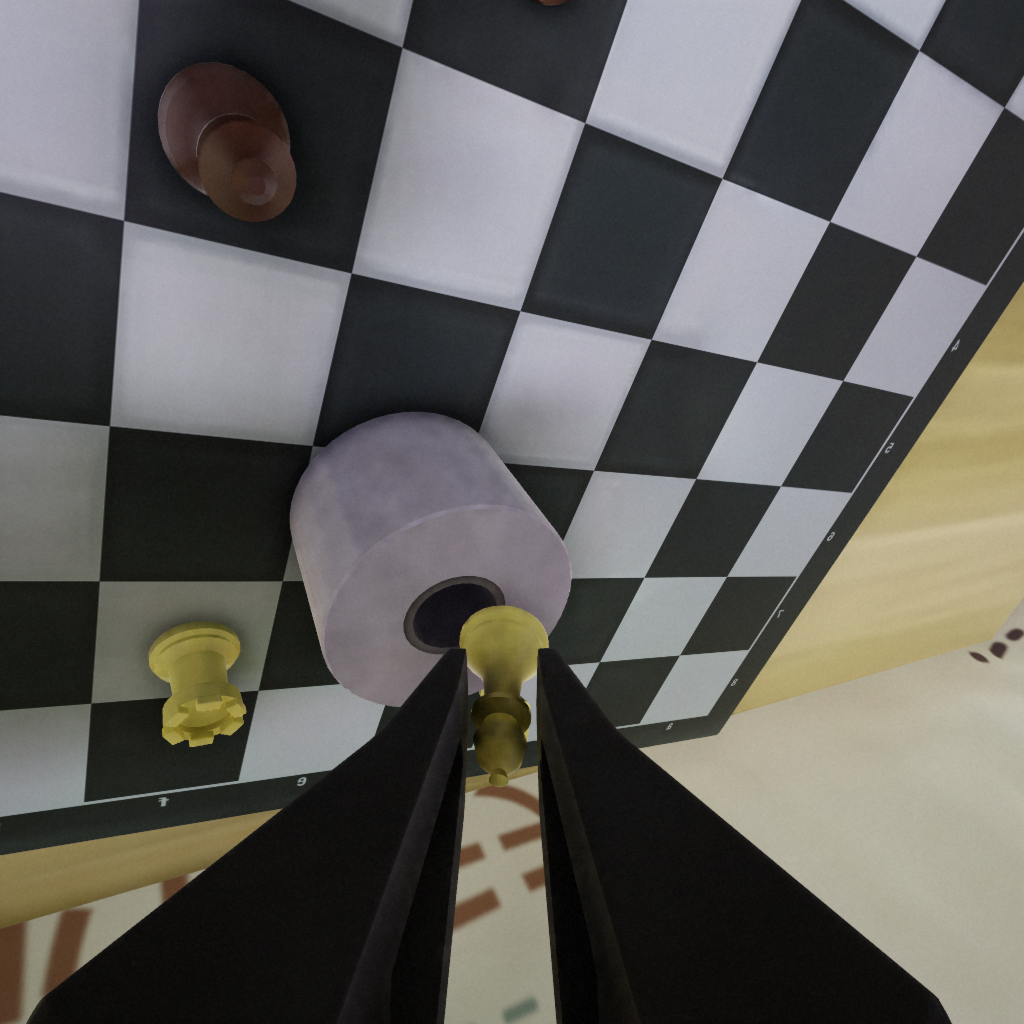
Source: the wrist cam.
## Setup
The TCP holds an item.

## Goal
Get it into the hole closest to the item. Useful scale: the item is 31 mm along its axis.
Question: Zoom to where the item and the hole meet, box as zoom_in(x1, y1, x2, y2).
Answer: zoom_in(350, 490, 700, 840)
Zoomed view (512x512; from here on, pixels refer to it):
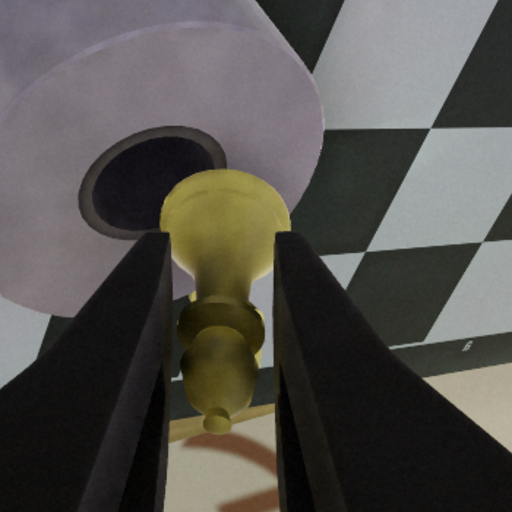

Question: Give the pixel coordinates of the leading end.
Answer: (225, 217)

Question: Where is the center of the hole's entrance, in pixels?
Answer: (154, 184)

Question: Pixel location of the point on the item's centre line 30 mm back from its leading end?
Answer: (224, 411)

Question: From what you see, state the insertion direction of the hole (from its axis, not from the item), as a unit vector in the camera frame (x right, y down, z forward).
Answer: [-0.39, -0.55, 0.74]

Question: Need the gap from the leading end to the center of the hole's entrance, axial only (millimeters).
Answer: 9.5 mm

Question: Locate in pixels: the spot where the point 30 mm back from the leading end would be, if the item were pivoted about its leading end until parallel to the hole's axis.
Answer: (333, 411)

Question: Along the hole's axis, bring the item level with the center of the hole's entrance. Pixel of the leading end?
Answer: (198, 169)

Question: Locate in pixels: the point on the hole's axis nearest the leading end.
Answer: (179, 234)

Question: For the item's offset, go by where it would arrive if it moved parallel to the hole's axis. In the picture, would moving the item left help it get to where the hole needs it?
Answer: Yes

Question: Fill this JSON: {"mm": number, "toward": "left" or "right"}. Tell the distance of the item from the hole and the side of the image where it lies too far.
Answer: {"mm": 6.2, "toward": "right"}

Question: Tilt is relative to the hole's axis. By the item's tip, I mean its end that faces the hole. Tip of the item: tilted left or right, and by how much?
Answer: Right by 19°

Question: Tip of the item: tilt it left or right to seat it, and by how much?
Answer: Left by 19°

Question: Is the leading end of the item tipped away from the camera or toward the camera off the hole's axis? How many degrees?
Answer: away, 14°

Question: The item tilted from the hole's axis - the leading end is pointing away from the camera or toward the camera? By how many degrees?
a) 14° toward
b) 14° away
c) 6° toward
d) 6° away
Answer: b
